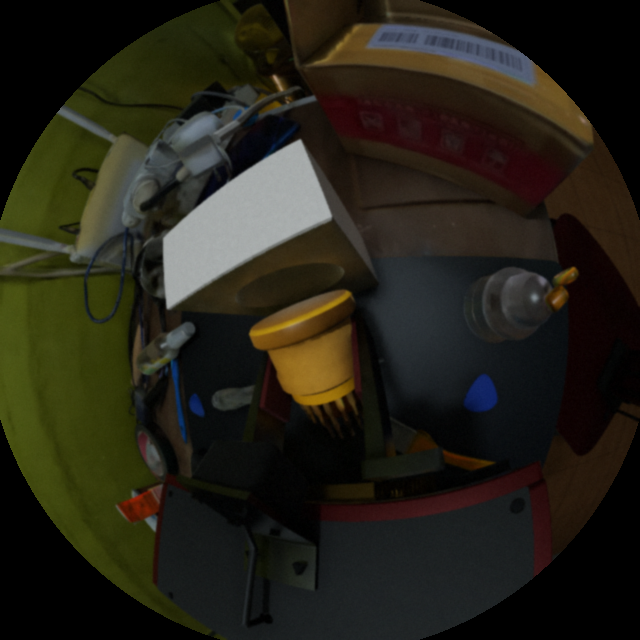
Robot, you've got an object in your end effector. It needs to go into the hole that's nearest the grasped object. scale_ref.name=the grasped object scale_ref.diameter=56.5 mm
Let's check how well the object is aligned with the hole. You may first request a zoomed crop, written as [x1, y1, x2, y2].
[130, 230, 470, 570]
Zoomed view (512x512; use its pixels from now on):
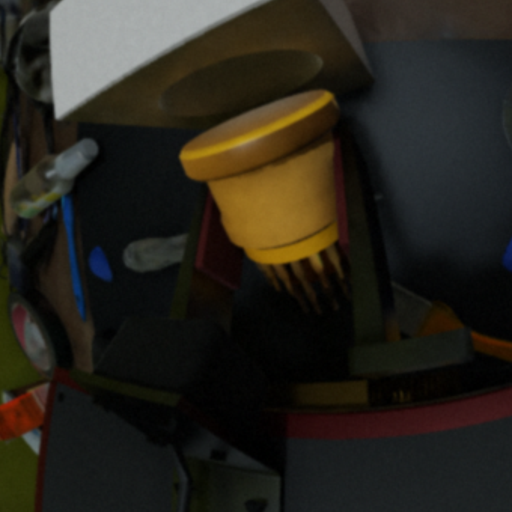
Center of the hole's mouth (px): [241, 87]
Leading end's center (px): [253, 117]
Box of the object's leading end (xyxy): [178, 88, 330, 152]
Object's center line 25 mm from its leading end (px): [279, 182]
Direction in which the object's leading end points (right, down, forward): [-0.36, -0.91, -0.20]
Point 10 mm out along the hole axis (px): [248, 115]
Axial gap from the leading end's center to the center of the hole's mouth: 11.5 mm
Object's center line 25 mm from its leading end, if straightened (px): [273, 189]
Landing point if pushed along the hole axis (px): [244, 86]
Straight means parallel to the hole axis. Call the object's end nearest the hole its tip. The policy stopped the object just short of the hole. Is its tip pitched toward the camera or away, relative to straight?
Its tip is pitched toward the camera.
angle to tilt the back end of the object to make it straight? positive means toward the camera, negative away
+19°
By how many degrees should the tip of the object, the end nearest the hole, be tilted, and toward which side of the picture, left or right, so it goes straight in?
7° to the right
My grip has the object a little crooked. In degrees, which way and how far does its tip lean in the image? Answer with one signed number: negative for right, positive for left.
7°
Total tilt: 20 deg
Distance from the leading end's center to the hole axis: 1.4 mm
